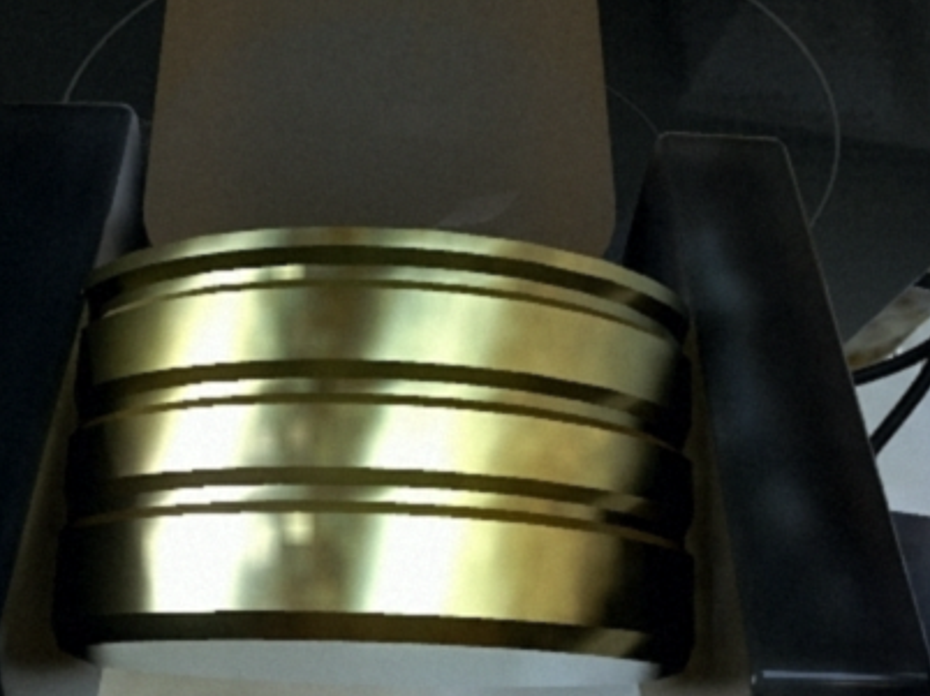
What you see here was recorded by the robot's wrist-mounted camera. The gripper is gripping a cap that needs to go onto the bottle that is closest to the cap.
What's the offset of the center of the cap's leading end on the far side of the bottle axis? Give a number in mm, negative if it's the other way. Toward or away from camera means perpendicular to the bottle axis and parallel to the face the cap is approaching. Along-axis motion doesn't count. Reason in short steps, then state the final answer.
Leading end at [385, 324], bottle at [380, 226]
Gap along the axis ≈ 6.3 mm
Pushed straight on, it lands at [386, 221]
Its miss has a component of 5.1 px closer to the camera
Scale that way ≈ 10.53 px/mm
Offset = 5.1 / 10.53 = 0.5 mm
Final answer: -0.5

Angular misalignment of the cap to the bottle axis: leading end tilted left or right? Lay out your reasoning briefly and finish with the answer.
Leading end at [385, 324]
10 mm back along its center line: [376, 525]
If it were straight, that would be at [383, 510]
The difference has a component of 6.9 px left
At about 21.11 px/mm, that's 6.9 / 21.11 = 0.3 mm
Its back end leans asin(0.3 / 10) = 2° that way, so its leading end points right
Final answer: right

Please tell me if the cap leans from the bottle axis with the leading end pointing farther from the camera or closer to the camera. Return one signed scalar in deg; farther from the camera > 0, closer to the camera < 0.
-14
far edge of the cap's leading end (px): [386, 395]
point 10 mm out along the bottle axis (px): [378, 395]
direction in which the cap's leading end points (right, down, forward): [0.03, -0.94, 0.35]
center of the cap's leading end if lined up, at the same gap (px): [379, 329]
